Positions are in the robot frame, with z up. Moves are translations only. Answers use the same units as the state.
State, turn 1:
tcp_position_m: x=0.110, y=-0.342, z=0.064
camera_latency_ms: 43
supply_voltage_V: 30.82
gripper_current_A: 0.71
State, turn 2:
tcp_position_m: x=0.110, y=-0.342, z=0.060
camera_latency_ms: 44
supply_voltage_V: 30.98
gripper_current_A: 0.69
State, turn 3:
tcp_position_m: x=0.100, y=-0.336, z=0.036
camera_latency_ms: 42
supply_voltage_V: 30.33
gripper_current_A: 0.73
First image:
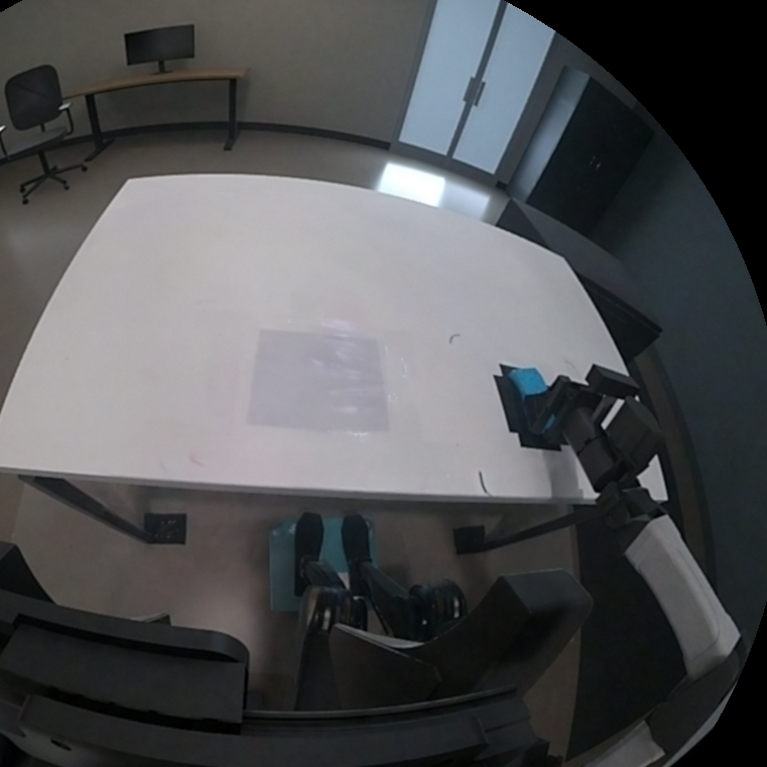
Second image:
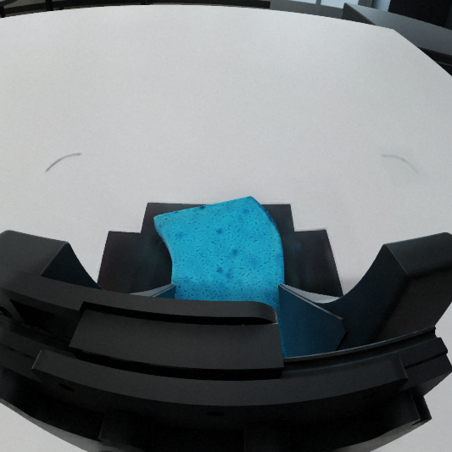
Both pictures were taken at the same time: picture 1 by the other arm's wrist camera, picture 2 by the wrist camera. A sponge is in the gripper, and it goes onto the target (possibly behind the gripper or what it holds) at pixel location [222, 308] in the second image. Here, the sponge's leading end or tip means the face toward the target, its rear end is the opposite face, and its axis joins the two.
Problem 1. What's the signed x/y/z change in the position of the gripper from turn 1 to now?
x=-0.010, y=0.006, z=-0.028

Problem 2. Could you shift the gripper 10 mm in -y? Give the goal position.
x=0.100, y=-0.346, z=0.036
